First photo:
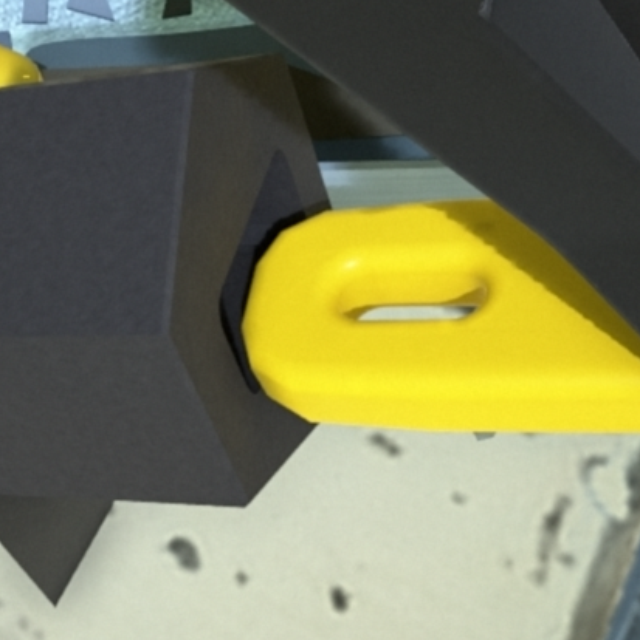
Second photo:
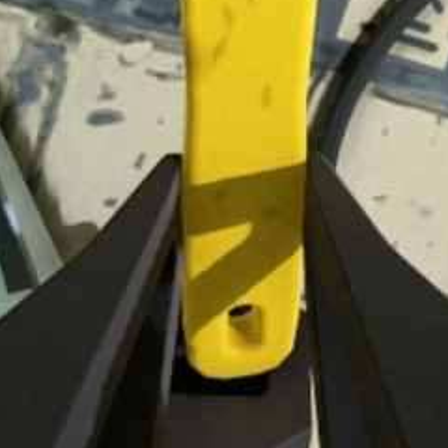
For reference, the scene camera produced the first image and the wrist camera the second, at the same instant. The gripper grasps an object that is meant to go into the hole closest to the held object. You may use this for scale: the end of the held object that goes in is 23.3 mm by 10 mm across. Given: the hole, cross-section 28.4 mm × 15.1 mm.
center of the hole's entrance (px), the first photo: [268, 267]
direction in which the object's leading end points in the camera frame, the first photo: [-0.91, 0.02, 0.41]
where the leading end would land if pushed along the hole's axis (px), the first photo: [254, 314]
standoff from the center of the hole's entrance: 0.4 mm
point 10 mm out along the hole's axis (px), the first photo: [353, 264]
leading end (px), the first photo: [257, 314]
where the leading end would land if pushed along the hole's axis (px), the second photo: [239, 359]

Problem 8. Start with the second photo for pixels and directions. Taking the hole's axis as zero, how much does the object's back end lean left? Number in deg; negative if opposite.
0

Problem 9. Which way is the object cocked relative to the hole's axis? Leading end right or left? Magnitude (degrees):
0°
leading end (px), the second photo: [239, 358]
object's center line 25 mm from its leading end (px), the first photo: [490, 311]

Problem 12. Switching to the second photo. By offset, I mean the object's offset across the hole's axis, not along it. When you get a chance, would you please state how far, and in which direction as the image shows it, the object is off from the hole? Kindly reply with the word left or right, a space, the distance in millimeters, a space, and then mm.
right 7.0 mm

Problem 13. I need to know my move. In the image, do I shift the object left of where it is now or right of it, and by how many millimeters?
Left of it, 7.0 mm
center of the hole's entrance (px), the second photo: [208, 361]
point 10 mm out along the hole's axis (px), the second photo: [207, 335]
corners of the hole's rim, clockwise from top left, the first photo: [279, 137], [312, 233], [255, 406], [213, 309]

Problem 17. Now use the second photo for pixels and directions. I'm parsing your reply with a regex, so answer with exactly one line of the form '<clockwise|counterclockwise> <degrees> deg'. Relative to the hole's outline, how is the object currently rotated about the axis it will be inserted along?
counterclockwise 11 deg

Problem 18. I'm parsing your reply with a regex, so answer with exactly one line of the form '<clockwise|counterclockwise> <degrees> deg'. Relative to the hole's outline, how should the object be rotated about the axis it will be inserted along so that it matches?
clockwise 11 deg

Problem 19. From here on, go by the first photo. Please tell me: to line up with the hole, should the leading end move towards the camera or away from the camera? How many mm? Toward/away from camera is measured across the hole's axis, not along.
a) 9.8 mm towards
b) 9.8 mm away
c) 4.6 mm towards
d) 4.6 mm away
d

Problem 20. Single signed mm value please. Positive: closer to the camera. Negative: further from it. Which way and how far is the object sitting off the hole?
4.6
